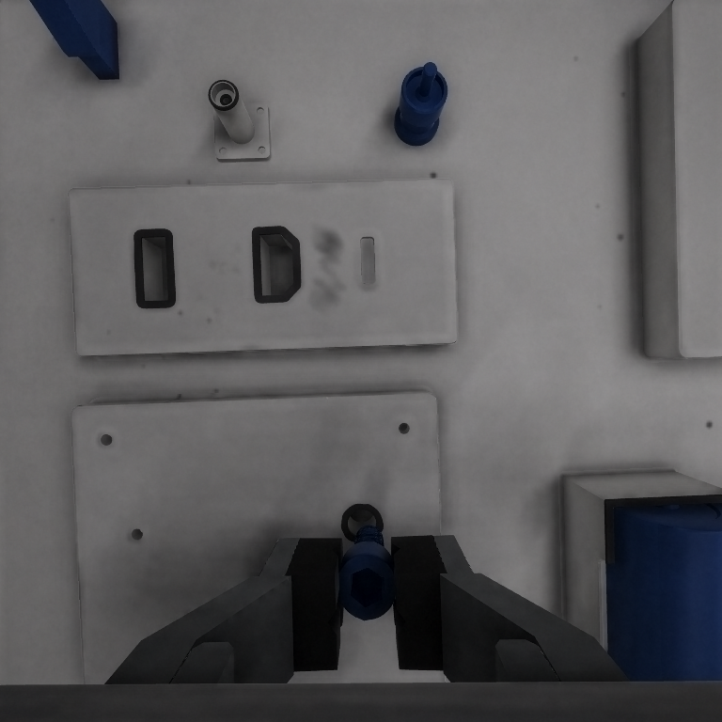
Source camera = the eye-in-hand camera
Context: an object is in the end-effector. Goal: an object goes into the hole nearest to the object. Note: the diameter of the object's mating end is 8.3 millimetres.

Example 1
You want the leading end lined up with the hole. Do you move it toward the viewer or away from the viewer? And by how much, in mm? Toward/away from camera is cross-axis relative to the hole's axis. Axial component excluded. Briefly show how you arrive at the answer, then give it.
Leading end at (369, 539), hole at (362, 523)
Gap along the axis ≈ 5.4 mm
Pushed straight in, it lands at (368, 529)
Its miss has a component of 6.4 px away from the viewer
Scale that way ≈ 3.23 px/mm
Offset = 6.4 / 3.23 = 2.0 mm
Answer: toward, 2.0 mm

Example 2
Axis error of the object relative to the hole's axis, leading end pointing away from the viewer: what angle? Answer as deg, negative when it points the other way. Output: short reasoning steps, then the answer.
If it were straight, the object would be seen about 29° from end-on
It's seen about 18° from end-on
Its back end leans 29 - 18 = 11° toward the viewer, so its leading end points away from the viewer
Answer: 11

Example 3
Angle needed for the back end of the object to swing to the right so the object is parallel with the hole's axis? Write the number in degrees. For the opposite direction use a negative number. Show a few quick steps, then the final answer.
Leading end at (369, 539)
20 mm back along its center line: (367, 568)
If it were straight, that would be at (372, 585)
The difference has a component of 4.1 px to the left
At about 4.28 px/mm, that's 4.1 / 4.28 = 1.0 mm
Its back end leans asin(1.0 / 20) = 3° that way, so its leading end points to the right
Answer: 3
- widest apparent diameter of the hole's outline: 29 px
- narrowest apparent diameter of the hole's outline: 28 px
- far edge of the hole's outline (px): (362, 538)
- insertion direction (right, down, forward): [-0.02, -0.02, 1.00]
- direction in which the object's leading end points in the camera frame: [0.04, 0.17, 0.98]
